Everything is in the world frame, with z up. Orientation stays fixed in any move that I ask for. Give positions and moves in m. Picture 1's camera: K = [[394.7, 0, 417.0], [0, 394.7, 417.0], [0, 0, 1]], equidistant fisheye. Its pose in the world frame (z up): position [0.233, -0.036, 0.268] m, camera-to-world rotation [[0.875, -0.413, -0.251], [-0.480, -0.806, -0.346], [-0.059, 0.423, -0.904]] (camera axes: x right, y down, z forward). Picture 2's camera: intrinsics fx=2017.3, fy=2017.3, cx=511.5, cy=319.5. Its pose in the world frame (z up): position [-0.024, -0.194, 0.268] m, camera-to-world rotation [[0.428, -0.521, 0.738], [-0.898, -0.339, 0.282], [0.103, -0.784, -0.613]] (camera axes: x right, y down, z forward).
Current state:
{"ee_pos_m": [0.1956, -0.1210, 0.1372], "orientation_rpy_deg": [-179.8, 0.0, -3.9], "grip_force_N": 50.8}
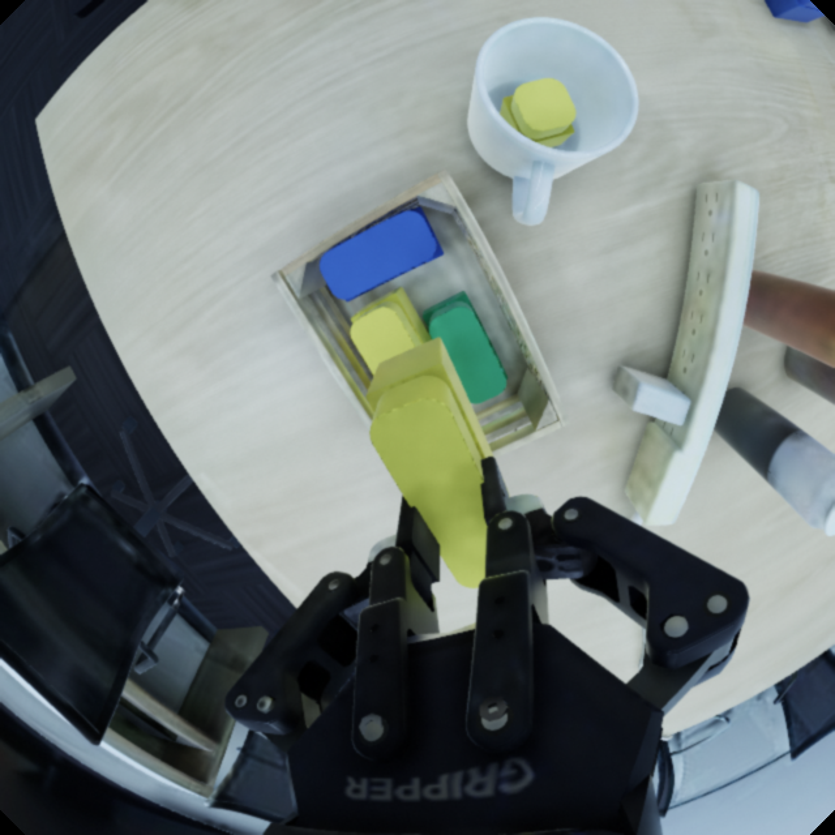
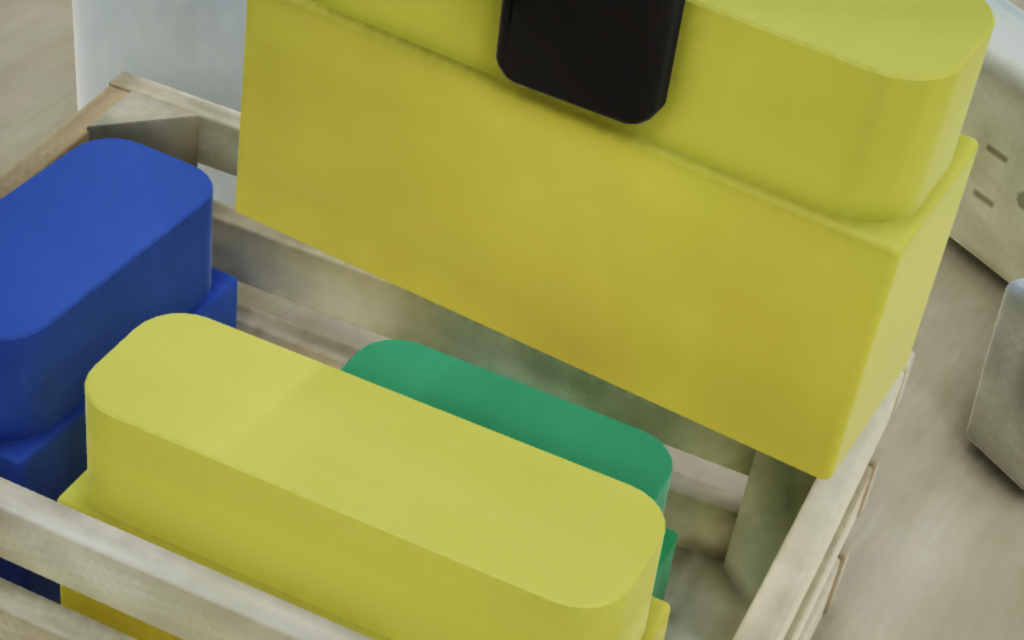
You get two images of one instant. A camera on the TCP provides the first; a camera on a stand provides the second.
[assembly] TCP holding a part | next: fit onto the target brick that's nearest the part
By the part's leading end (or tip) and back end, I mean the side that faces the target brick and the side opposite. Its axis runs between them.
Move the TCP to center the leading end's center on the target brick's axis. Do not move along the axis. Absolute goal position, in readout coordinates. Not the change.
[0.2174, -0.1047, 0.1372]

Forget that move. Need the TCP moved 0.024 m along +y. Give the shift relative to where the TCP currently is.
[0.0000, 0.0240, 0.0000]
